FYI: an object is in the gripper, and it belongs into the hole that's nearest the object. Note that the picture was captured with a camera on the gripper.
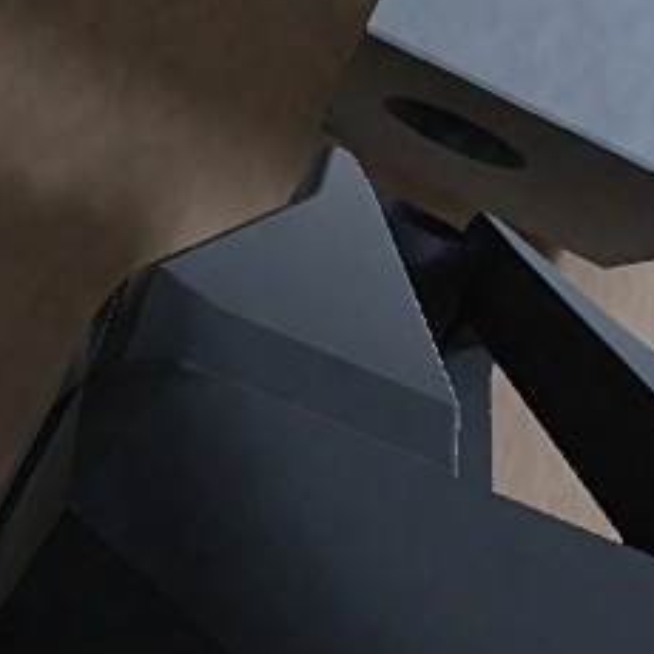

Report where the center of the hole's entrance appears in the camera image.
(453, 133)

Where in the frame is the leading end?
(410, 214)

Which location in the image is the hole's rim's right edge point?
(525, 166)

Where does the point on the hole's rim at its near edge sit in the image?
(461, 116)

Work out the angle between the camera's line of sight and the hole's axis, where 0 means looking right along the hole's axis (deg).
77.4°

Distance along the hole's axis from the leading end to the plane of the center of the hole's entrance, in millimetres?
12.7 mm

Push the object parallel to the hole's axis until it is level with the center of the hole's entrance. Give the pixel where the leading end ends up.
(456, 114)

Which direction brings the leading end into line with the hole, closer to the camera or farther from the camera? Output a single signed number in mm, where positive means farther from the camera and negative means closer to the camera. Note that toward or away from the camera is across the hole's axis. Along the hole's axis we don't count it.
9.9

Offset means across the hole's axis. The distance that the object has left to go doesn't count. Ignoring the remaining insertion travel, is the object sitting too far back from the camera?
No.

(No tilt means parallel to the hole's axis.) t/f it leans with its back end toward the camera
false

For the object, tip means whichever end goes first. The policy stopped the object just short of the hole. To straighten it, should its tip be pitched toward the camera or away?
Its tip should be pitched away from the camera.

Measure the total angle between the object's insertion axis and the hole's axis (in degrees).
15.8°
